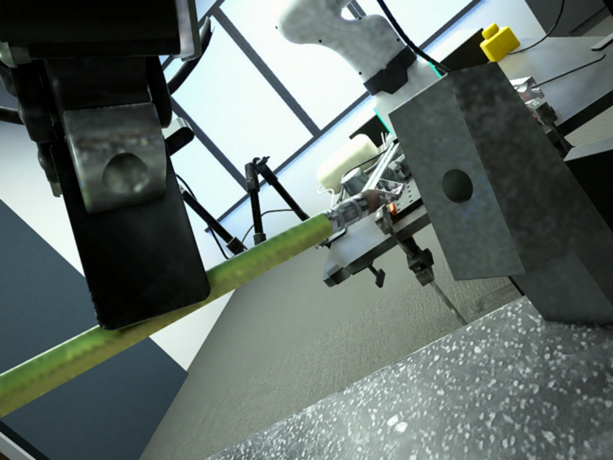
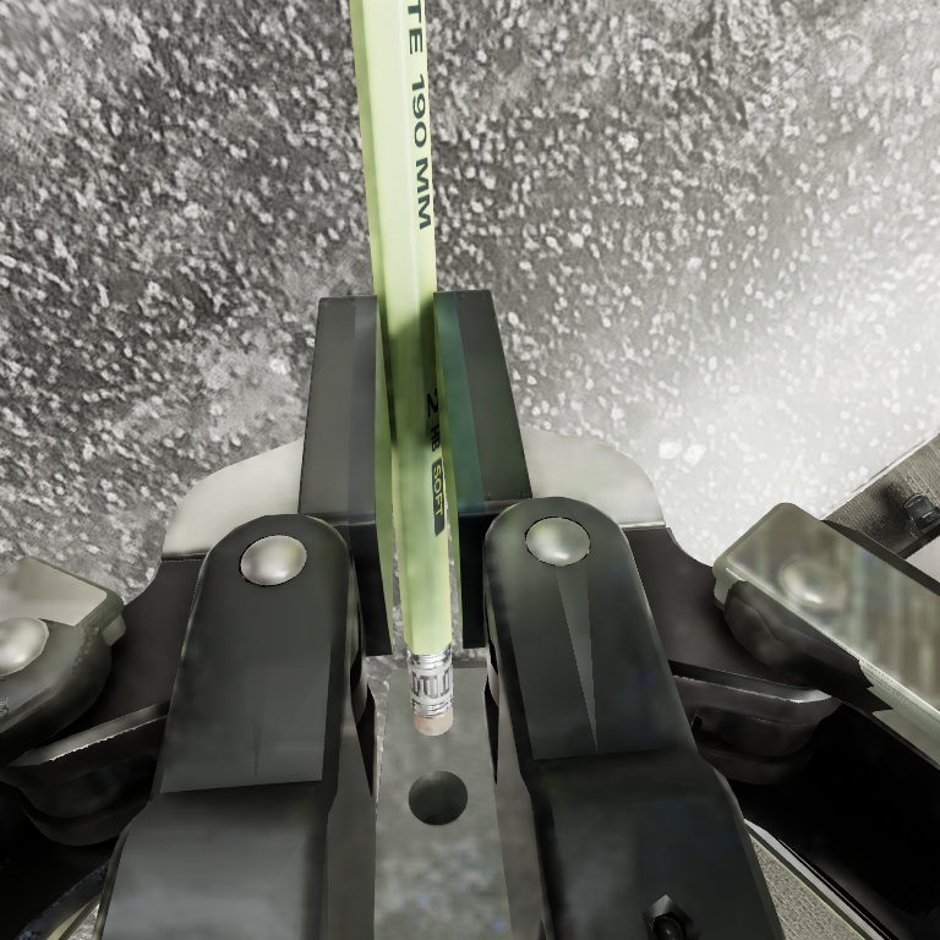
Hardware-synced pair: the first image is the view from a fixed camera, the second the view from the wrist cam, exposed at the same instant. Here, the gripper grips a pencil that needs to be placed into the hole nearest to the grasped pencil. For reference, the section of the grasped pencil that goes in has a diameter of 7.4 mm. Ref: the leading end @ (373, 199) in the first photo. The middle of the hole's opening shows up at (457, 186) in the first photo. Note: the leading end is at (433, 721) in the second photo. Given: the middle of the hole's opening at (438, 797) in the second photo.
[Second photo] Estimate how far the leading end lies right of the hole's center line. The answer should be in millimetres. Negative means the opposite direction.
0.2
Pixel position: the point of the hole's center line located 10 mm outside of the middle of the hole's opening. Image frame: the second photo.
(435, 768)
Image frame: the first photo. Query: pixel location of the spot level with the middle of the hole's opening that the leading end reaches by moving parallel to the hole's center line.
(447, 168)
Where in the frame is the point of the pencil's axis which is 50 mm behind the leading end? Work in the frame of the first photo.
(227, 276)
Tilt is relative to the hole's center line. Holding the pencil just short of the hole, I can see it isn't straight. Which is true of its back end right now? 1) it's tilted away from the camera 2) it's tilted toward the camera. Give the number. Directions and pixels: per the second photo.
1
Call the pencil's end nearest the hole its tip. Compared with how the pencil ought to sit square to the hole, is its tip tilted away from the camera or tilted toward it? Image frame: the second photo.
Toward it
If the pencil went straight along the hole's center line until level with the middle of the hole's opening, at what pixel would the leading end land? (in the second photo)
(441, 828)
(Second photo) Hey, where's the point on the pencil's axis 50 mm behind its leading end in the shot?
(417, 480)
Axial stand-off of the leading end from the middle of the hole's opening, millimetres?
34.5 mm
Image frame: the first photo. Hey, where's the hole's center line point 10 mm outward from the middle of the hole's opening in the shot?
(437, 195)
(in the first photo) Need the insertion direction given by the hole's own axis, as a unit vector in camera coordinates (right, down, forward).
[0.81, -0.33, 0.48]
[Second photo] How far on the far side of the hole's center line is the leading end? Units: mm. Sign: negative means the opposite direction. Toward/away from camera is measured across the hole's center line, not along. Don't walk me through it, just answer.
-6.8
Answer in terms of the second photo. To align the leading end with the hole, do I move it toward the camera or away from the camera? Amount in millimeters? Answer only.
Away, 6.8 mm
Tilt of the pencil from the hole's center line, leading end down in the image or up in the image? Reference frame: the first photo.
Up
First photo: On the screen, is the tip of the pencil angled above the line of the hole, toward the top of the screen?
Yes
